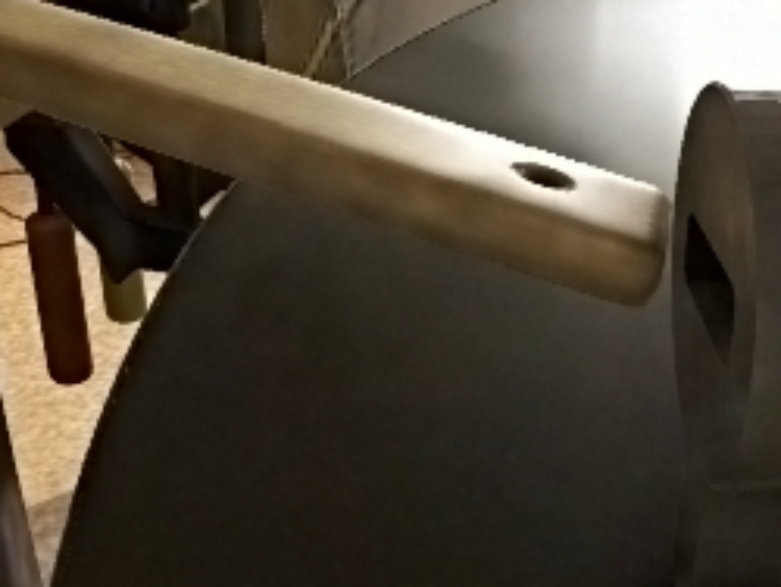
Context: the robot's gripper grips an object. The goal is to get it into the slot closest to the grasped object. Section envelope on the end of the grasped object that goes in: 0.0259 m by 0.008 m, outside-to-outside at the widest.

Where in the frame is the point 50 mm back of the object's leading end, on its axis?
(262, 128)
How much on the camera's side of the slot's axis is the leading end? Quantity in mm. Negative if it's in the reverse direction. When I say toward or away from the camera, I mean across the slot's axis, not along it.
-1
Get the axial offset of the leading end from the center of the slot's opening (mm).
5 mm
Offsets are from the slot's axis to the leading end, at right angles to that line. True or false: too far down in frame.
False
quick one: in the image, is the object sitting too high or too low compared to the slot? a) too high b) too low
a
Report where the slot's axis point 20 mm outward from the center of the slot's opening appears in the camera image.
(536, 285)
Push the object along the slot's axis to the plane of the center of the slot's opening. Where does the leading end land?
(705, 250)
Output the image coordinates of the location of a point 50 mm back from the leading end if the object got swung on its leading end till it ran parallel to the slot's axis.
(235, 252)
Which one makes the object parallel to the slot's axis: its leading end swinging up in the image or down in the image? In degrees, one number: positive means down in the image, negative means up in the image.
-17.3
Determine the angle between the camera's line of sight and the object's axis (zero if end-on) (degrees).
85.1°
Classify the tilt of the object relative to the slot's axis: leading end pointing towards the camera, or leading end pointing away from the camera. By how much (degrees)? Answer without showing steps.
towards, 4.8°
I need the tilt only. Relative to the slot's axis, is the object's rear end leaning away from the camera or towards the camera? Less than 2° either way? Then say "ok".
away
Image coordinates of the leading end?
(664, 251)
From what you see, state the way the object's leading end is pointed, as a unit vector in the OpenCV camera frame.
[0.95, 0.29, -0.11]
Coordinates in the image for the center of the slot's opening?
(707, 284)
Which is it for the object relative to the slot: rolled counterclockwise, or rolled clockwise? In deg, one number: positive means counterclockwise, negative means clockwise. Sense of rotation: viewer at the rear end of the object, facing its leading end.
-0.5
